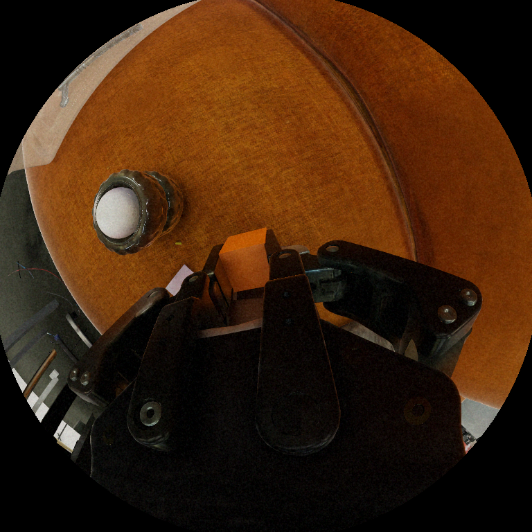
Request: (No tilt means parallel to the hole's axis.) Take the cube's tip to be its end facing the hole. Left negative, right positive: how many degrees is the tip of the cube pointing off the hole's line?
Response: 12°

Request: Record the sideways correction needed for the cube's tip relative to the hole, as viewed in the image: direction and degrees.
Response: Left, 12°

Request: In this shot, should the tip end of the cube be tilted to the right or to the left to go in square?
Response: It should be tilted to the left.

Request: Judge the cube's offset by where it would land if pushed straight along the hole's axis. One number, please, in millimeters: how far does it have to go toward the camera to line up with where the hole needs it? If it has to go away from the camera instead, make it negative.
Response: -2 mm

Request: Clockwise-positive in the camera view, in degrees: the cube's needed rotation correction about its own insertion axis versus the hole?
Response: -6°

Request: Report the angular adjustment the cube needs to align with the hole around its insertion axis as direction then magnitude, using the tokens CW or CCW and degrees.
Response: CCW 6

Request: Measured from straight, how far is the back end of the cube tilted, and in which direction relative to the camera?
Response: 10°, away from the camera

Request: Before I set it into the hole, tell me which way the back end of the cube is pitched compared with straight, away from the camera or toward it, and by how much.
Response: Away from the camera by 10°
